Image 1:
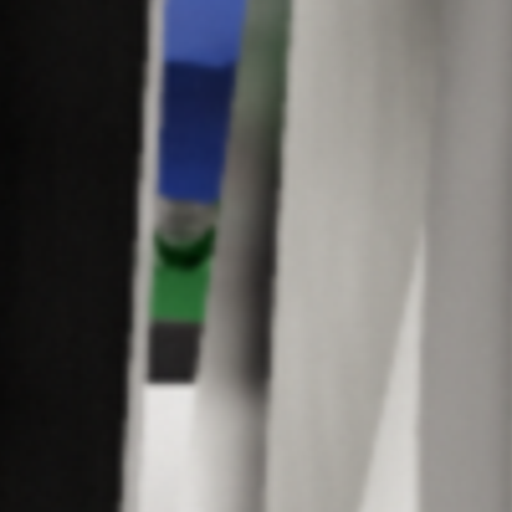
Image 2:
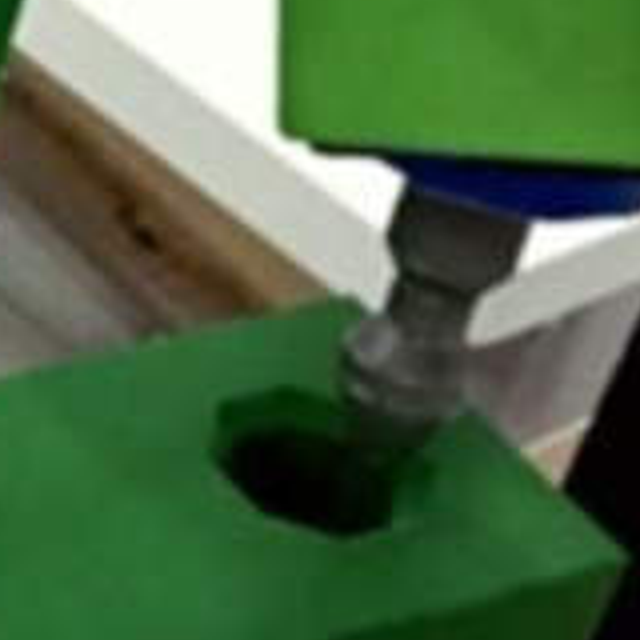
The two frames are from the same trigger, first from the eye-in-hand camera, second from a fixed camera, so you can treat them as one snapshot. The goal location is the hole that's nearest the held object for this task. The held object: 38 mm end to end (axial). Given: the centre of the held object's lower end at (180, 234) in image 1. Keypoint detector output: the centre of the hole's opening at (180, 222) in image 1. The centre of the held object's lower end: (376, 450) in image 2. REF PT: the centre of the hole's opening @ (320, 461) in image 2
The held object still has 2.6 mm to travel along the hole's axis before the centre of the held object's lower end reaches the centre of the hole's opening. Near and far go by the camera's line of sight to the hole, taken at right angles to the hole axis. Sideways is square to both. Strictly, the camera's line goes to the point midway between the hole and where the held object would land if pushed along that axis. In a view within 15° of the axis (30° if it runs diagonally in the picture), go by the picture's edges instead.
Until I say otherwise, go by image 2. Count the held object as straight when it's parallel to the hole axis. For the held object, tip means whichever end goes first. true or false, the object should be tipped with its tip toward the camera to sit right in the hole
false
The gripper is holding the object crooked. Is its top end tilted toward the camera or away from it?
away
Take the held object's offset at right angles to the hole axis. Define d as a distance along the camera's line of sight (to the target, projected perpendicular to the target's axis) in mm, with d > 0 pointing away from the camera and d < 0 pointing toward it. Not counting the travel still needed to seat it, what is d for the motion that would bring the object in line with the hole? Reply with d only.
1.0
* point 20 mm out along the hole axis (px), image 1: (151, 131)
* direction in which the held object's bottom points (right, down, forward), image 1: [-0.04, 0.72, 0.70]
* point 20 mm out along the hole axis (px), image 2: (442, 161)
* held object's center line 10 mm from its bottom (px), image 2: (438, 281)
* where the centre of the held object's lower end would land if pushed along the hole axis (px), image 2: (360, 488)
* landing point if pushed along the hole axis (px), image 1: (183, 245)
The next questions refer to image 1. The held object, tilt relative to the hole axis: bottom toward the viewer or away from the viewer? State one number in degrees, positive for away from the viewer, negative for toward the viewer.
-5
